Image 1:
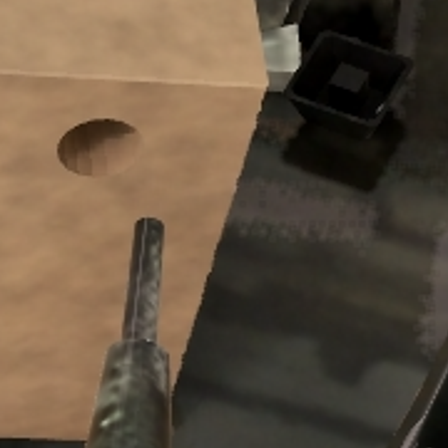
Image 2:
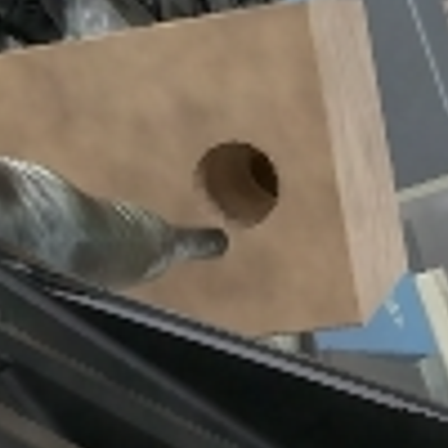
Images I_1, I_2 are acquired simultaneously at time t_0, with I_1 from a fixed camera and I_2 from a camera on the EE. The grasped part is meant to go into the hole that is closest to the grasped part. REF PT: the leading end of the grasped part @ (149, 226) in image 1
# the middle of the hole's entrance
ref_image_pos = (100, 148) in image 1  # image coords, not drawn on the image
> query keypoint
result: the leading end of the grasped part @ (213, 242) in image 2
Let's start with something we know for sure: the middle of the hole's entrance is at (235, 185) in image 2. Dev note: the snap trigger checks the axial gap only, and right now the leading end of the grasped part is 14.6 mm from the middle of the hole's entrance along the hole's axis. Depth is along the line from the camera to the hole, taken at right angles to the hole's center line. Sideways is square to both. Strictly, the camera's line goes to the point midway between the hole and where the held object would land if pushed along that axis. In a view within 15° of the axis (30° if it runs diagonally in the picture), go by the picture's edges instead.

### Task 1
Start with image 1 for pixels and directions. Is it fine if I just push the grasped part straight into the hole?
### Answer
No. Tilt the grasped part's tail end 10 degrees to the right and 3 degrees nearer to the camera, pivoting on its leading end. Move the grasped part 0.6 cm to the left and 0.2 cm nearer to the camera. Then slide it straight in.
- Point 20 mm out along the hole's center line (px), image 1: (113, 251)
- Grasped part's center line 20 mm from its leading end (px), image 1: (139, 339)
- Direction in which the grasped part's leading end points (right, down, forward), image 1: [0.10, -0.79, 0.60]
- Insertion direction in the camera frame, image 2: [0.30, -0.05, 0.95]
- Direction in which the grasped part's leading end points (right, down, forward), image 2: [0.41, 0.09, 0.91]
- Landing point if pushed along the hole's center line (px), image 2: (239, 226)
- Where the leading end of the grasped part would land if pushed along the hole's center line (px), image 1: (139, 151)
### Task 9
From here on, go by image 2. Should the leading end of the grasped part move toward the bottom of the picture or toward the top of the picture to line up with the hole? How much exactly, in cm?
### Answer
0.5 cm up
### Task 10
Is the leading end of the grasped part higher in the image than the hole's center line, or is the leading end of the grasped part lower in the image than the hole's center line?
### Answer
Lower
